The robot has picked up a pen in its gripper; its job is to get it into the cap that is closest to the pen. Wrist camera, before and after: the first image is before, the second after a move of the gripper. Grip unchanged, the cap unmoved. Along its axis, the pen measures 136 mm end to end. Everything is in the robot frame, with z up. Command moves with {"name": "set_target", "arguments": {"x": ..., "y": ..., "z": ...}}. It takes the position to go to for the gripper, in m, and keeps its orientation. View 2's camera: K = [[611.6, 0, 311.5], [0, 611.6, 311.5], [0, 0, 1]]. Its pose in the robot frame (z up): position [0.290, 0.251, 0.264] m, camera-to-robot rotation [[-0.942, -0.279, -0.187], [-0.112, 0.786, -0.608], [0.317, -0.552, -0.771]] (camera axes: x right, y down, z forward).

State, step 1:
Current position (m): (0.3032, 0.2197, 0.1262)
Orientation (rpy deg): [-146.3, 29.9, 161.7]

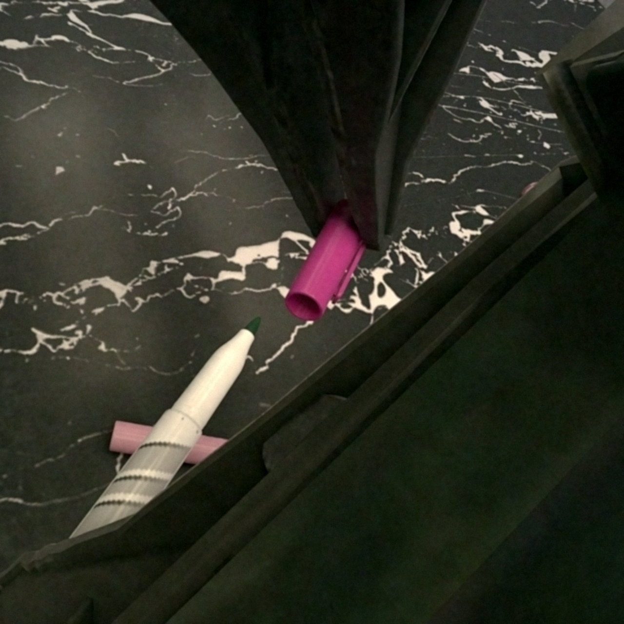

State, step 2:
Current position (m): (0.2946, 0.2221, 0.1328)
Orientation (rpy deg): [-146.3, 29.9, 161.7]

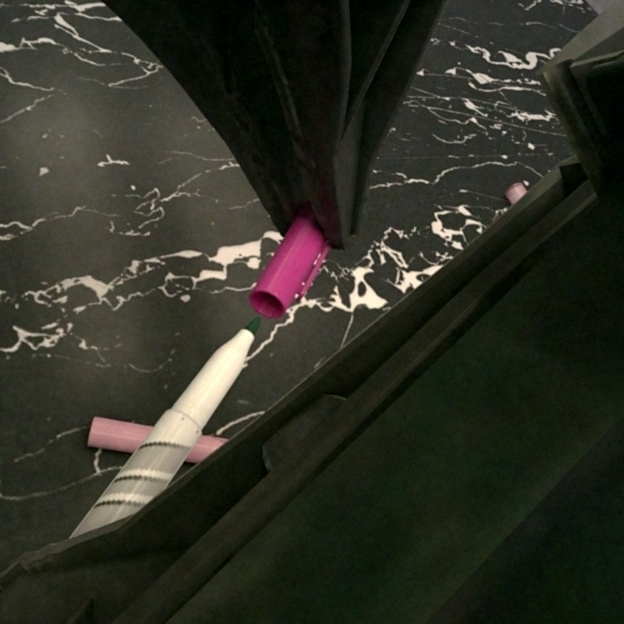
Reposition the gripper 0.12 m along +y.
{"name": "set_target", "arguments": {"x": 0.2946, "y": 0.3421, "z": 0.1328}}

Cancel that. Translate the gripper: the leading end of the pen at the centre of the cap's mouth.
{"name": "set_target", "arguments": {"x": 0.2935, "y": 0.2176, "z": 0.1330}}

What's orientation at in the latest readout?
[-146.3, 29.9, 161.7]
